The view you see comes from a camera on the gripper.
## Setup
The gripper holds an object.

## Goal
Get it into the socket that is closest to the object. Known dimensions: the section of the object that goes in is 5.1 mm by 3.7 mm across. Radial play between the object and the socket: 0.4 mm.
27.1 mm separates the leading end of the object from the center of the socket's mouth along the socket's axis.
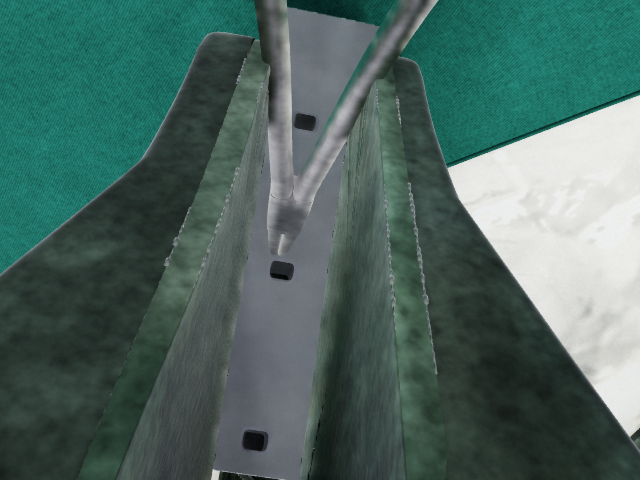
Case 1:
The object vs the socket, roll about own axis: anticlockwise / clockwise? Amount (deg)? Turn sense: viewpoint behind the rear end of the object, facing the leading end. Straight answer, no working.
0°
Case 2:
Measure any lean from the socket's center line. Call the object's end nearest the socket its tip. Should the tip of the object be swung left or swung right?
It should be swung left.
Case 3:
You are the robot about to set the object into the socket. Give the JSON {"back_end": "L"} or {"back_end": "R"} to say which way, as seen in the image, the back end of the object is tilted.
{"back_end": "L"}
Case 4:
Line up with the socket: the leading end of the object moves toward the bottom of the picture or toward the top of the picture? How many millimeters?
3 mm up
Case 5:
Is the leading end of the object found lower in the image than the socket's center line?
yes
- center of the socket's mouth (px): [281, 270]
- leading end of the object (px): [277, 251]
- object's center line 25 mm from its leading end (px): [287, 213]
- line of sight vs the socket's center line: 15°
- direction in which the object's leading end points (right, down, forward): [-0.12, 0.28, 0.95]
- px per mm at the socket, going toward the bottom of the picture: 4.0
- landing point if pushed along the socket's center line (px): [267, 282]
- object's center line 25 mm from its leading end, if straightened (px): [291, 213]
